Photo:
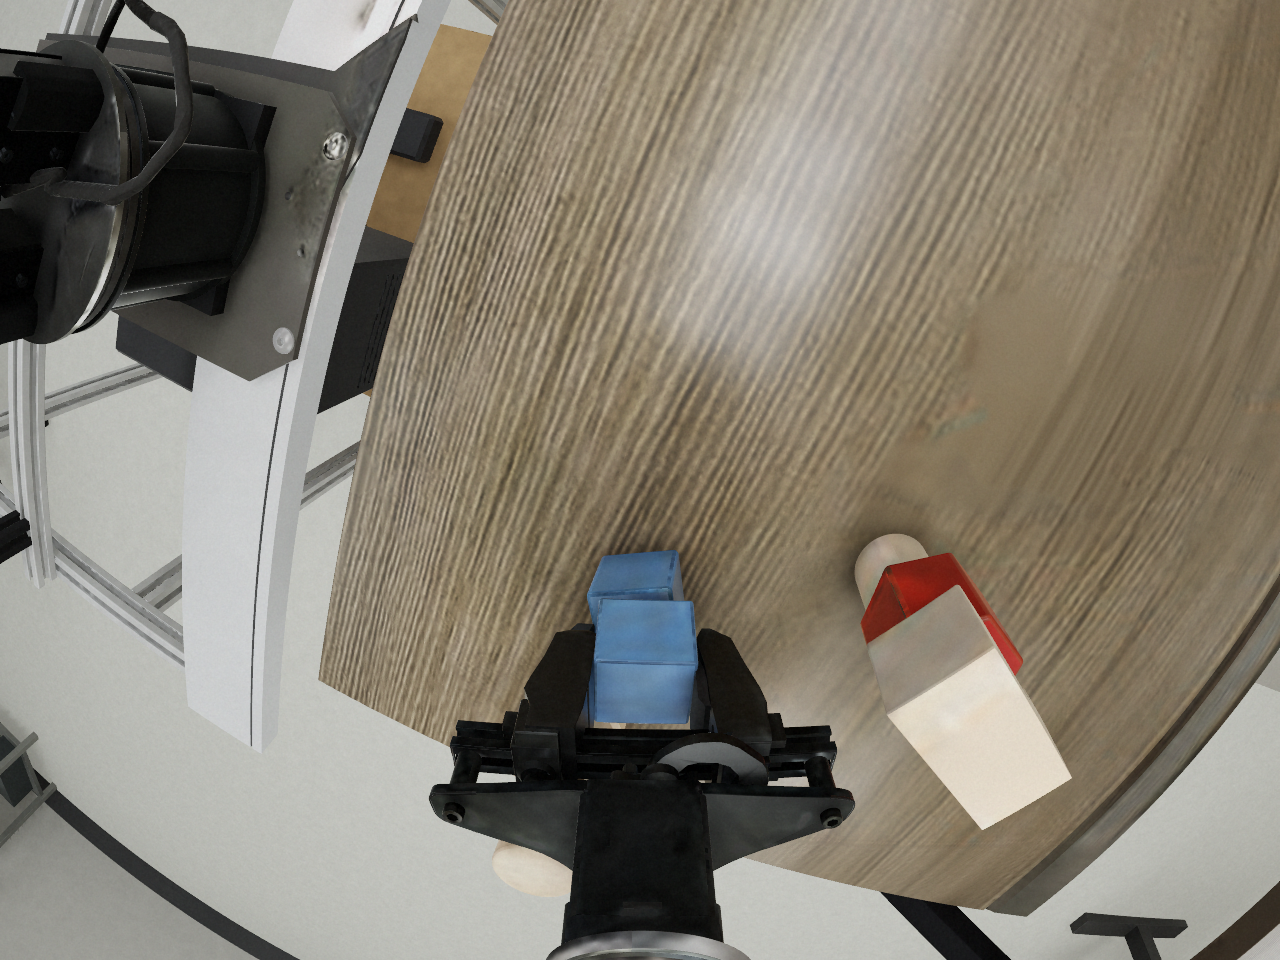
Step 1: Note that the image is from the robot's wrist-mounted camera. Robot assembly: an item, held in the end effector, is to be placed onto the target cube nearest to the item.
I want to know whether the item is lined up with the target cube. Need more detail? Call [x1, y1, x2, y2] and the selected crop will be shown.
[550, 510, 740, 700]
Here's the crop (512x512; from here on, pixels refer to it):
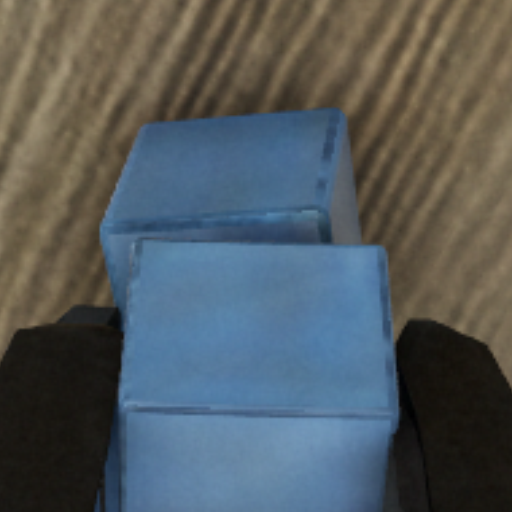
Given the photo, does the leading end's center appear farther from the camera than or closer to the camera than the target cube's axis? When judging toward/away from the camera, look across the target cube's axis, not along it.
Closer
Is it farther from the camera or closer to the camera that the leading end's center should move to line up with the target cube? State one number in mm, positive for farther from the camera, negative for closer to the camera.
4.9
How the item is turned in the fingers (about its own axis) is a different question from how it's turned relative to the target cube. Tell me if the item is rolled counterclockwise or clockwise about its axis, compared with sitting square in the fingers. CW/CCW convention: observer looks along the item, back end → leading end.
Clockwise
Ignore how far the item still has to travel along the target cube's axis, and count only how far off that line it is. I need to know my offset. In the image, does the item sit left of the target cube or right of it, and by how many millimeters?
Right of it, 3.2 mm
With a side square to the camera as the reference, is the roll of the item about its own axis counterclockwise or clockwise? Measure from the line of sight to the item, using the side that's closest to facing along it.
Clockwise
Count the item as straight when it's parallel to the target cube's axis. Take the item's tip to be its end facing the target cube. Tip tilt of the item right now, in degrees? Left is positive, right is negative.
+9°
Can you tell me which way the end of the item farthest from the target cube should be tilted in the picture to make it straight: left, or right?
Left
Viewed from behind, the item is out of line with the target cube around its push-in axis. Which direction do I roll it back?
Counterclockwise
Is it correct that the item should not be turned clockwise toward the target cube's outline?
Yes
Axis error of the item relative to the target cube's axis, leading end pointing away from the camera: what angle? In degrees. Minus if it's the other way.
-10
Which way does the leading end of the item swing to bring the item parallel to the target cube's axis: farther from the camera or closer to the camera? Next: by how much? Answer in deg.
Farther, 10°
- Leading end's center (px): (253, 328)
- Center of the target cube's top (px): (228, 322)
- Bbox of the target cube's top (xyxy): [93, 209, 357, 424]
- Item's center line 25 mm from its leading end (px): (252, 487)
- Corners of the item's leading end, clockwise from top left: (132, 232), (387, 242), (363, 414), (131, 405)
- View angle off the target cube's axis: 35°
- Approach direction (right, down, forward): [0.13, -0.35, 0.93]
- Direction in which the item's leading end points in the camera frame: [0.01, -0.53, 0.85]
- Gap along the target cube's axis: 7.1 mm
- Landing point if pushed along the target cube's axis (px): (260, 297)
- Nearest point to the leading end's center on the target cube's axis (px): (220, 354)
